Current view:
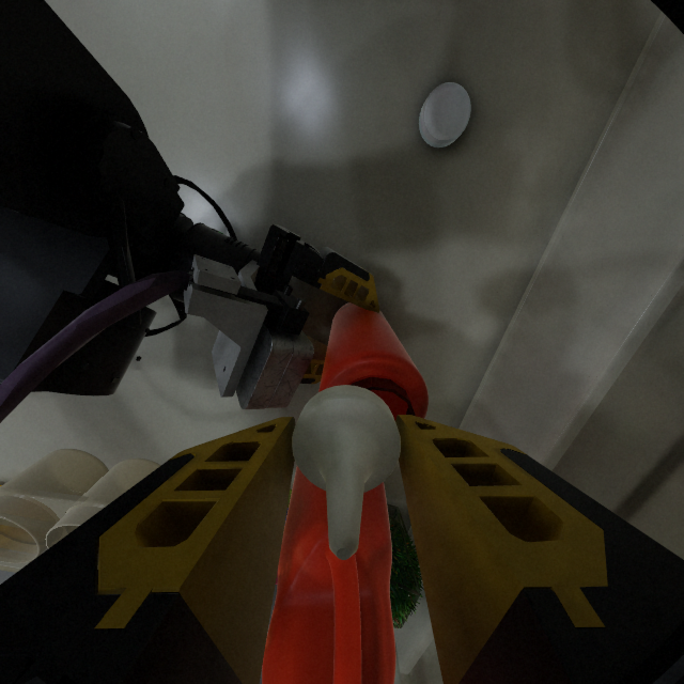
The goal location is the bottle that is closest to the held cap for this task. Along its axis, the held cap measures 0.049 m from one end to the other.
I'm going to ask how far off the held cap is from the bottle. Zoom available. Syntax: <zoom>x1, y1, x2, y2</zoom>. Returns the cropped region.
<zoom>210, 360, 510, 660</zoom>
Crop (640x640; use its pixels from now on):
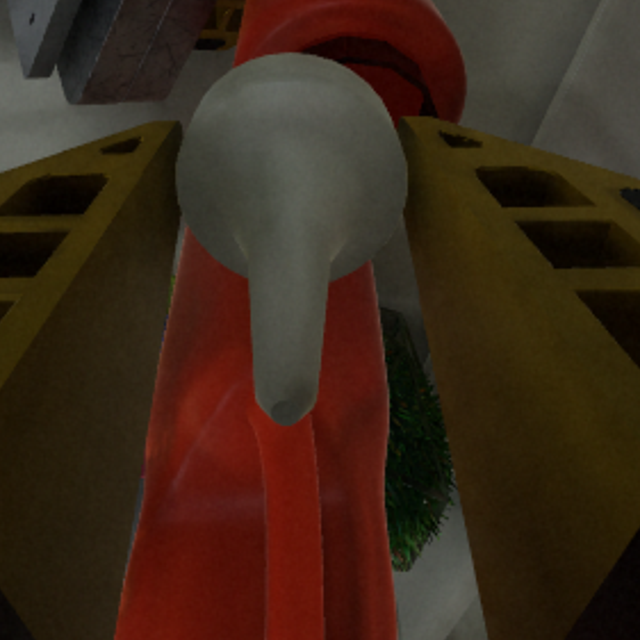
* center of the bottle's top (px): [354, 131]
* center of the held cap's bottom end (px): [291, 150]
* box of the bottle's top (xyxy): [270, 58, 439, 197]
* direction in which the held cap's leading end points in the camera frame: [0.03, -0.16, 0.99]
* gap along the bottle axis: 5.3 mm
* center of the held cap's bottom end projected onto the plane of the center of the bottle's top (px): [291, 132]
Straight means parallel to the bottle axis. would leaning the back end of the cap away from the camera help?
yes
